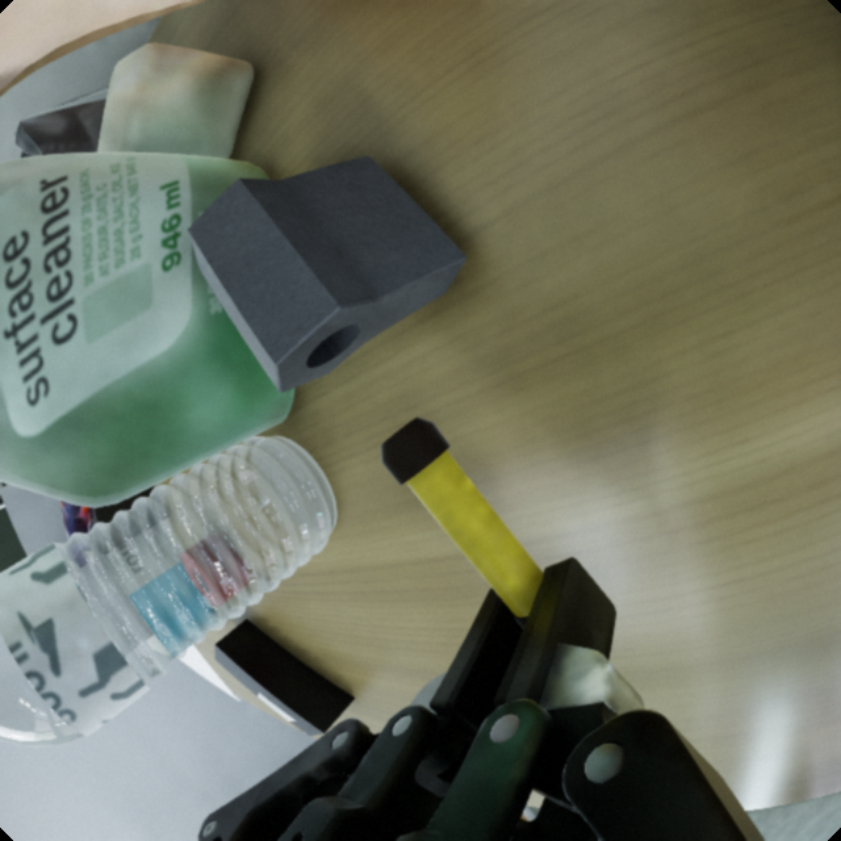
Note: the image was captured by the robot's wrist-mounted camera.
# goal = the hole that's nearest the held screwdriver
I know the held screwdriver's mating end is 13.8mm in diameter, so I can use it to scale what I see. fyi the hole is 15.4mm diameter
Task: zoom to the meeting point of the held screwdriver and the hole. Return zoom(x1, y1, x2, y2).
zoom(210, 150, 670, 610)
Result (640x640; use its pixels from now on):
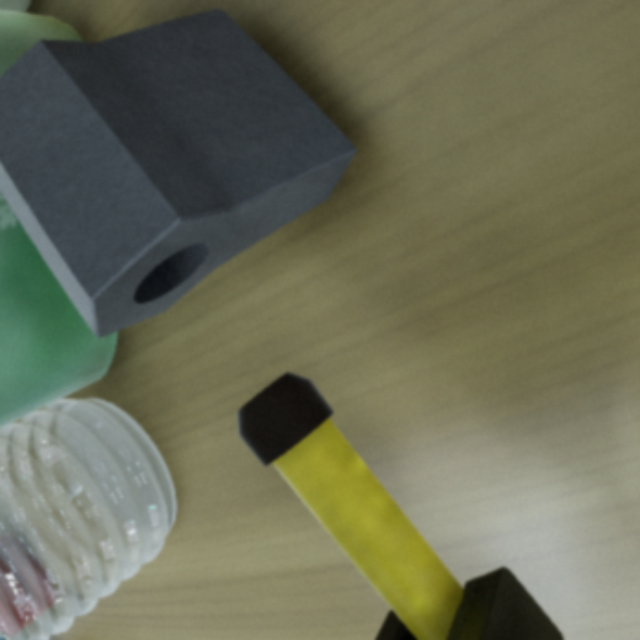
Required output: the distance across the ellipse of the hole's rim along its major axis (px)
93
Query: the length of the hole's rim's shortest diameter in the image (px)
28
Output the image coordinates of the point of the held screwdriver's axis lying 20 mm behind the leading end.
(342, 493)
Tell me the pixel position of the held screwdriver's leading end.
(262, 392)
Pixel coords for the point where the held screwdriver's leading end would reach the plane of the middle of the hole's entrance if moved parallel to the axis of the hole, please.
(167, 267)
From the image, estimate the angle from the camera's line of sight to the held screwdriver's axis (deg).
87
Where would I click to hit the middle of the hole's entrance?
(172, 273)
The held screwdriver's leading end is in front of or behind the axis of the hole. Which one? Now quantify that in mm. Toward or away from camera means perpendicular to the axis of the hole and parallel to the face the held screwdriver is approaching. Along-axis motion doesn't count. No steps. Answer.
4.0 mm in front
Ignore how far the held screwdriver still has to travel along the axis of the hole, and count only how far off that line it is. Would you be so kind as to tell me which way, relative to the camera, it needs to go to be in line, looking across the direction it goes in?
Away from the camera
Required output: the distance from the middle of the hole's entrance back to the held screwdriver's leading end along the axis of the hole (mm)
25.0
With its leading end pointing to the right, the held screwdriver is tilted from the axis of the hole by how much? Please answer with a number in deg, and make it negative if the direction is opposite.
-1
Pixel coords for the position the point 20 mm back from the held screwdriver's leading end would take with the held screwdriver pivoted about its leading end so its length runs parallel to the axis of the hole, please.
(342, 494)
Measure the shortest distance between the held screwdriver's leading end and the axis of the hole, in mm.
4.0
